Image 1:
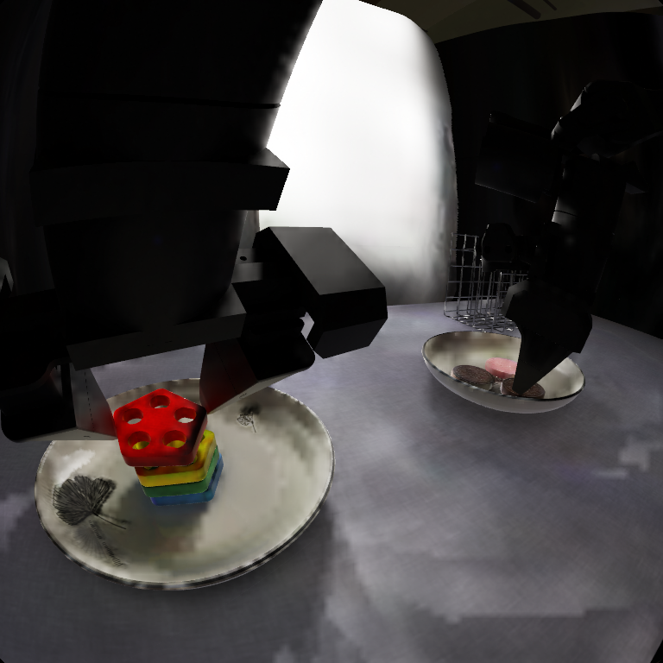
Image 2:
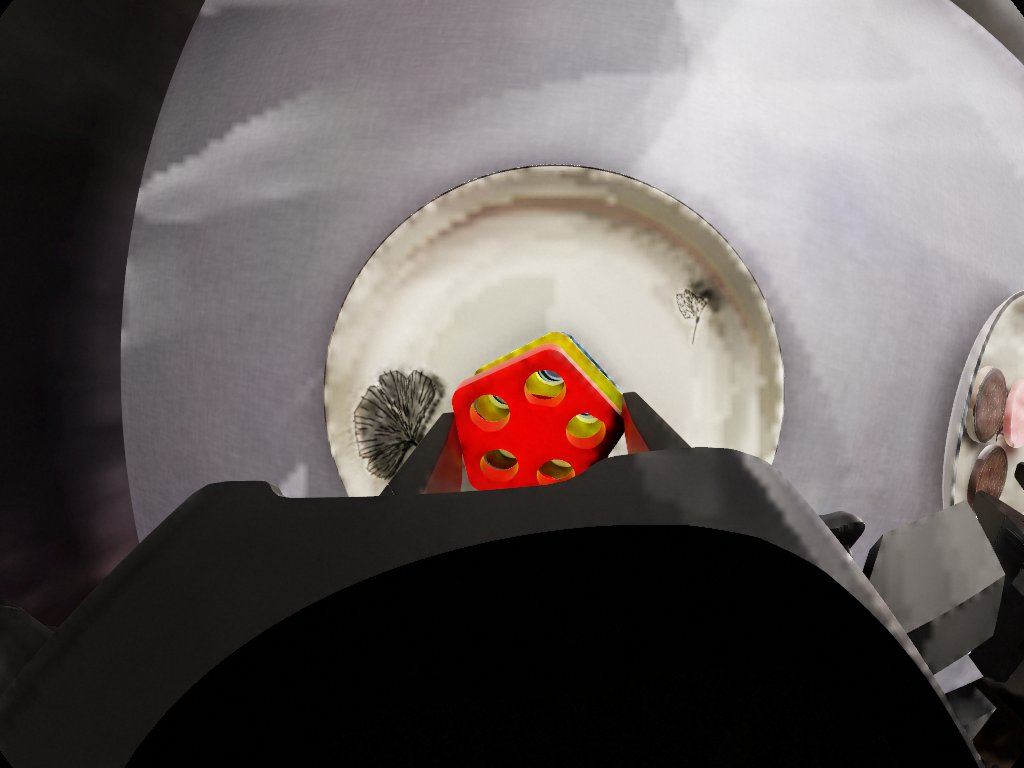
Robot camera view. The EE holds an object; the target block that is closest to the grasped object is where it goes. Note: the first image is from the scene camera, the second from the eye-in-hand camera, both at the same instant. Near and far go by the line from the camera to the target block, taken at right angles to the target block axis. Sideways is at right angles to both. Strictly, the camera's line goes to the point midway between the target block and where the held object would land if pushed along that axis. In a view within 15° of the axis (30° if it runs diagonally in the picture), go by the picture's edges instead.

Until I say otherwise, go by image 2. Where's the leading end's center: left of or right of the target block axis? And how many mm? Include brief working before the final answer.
Leading end at (535, 426), target block at (545, 411)
Gap along the axis ≈ 11.9 mm
Pushed straight on, it lands at (536, 418)
Its miss has a component of 8.3 px left
Scale that way ≈ 2.86 px/mm
Offset = 8.3 / 2.86 = 2.9 mm
Answer: left, 2.9 mm
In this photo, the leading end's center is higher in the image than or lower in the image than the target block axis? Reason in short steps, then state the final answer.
Leading end at (535, 426), target block at (545, 411)
Gap along the axis ≈ 11.9 mm
Pushed straight on, it lands at (536, 418)
Its miss has a component of 7.0 px down in the image
Scale that way ≈ 2.81 px/mm
Offset = 7.0 / 2.81 = 2.5 mm
Answer: lower
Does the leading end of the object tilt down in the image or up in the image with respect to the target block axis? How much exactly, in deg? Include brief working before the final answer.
Leading end at (535, 426)
10 mm back along its center line: (535, 440)
If it were straight, that would be at (534, 433)
The difference has a component of 7.0 px down in the image
At about 3.21 px/mm, that's 7.0 / 3.21 = 2.2 mm
Its rear end leans asin(2.2 / 10) = 13° that way, so its leading end points up in the image
Answer: up, 13°
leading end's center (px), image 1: (160, 432)
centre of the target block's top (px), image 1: (169, 446)
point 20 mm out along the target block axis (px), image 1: (161, 416)
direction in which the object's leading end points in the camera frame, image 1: [-0.17, 0.87, 0.46]
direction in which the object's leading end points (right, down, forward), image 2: [0.06, -0.34, 0.94]
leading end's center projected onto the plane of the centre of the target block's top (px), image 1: (165, 449)
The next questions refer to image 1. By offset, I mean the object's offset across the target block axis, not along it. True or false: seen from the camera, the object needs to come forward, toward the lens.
False
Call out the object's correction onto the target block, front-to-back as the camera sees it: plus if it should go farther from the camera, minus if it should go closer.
+2.3 mm
